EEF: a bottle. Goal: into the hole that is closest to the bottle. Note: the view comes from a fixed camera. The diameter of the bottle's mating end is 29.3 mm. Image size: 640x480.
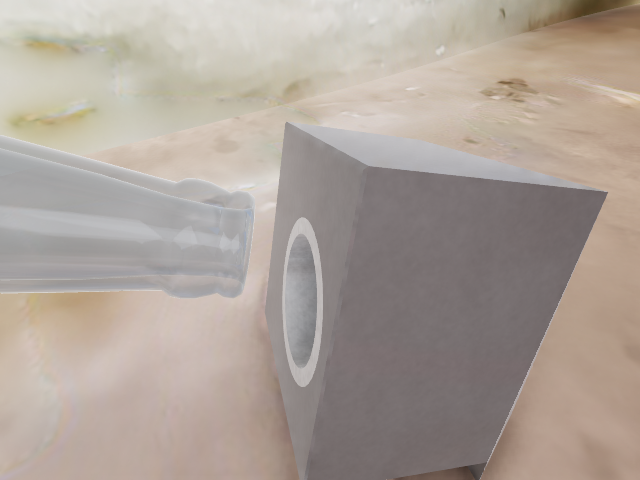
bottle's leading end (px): [248, 245]
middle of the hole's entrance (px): [298, 299]
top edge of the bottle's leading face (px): [255, 195]
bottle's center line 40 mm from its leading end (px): [71, 223]
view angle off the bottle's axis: 86.8°
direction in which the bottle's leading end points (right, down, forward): [0.96, 0.13, 0.25]
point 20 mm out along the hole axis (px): [220, 299]
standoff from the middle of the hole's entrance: 13.7 mm
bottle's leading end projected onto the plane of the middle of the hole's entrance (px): [301, 247]
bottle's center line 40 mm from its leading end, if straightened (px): [66, 239]
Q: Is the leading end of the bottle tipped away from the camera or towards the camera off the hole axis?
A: towards
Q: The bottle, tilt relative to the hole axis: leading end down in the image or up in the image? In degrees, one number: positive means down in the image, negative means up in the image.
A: 5.4
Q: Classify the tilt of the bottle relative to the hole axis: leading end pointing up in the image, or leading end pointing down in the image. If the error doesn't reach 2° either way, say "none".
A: down
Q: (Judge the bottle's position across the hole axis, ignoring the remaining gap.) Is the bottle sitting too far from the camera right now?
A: No
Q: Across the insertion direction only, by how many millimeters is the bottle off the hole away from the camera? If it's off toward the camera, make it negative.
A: -2.0 mm
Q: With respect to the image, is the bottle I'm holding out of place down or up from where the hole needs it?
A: up
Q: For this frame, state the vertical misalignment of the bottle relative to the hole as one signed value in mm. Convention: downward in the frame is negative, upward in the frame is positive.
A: +13.7 mm
